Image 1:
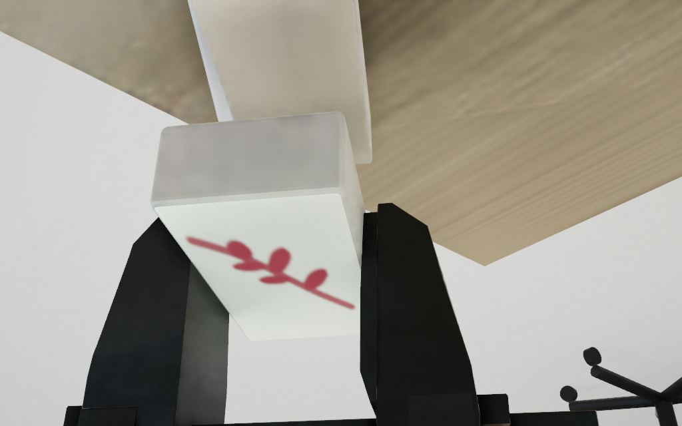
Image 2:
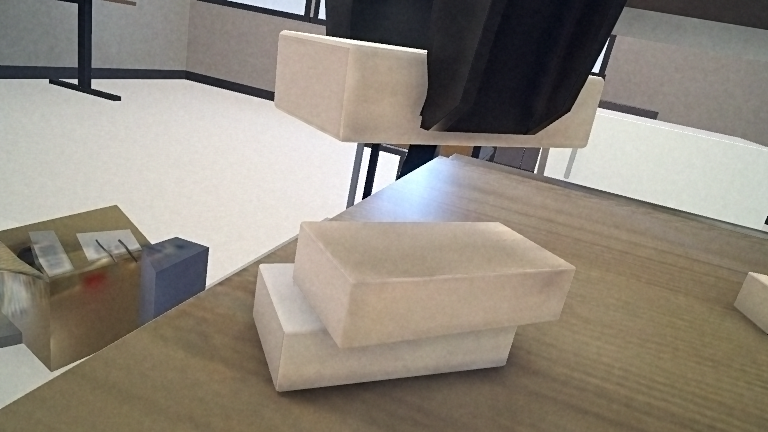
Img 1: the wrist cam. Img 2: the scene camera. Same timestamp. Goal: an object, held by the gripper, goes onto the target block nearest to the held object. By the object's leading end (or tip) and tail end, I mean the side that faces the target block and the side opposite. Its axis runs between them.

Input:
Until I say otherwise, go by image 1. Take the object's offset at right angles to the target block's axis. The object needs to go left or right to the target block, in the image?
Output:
Left
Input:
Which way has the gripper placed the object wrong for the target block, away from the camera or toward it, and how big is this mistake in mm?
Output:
Away from the camera, 8 mm.
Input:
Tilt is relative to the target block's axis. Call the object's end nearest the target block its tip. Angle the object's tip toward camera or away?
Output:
away
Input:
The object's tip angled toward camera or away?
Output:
toward
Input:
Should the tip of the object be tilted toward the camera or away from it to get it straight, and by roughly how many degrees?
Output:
Away from the camera, 3°
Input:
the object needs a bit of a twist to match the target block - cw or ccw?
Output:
cw
